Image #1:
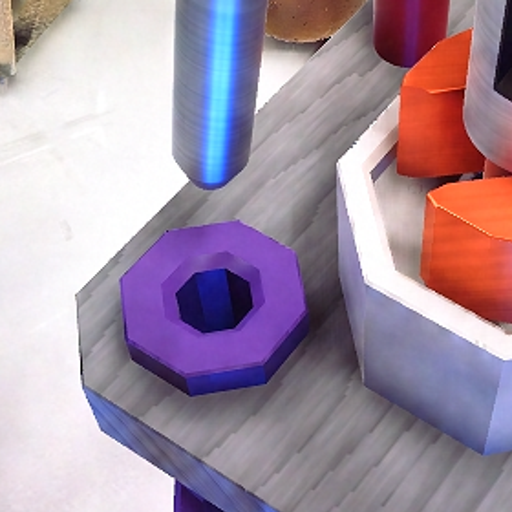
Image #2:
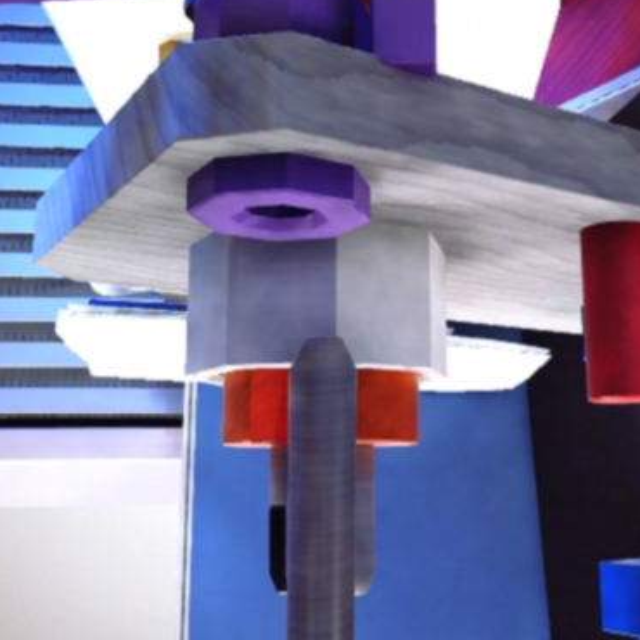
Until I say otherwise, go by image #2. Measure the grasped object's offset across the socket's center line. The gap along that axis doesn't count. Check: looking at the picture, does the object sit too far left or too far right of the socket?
Too far right
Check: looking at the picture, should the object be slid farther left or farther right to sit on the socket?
Farther left
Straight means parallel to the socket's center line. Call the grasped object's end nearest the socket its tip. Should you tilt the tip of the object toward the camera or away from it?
away
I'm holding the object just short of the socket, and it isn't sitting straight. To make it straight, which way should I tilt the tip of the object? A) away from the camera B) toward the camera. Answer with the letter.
A
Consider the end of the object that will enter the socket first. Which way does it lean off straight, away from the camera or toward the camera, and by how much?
Toward the camera, 9°
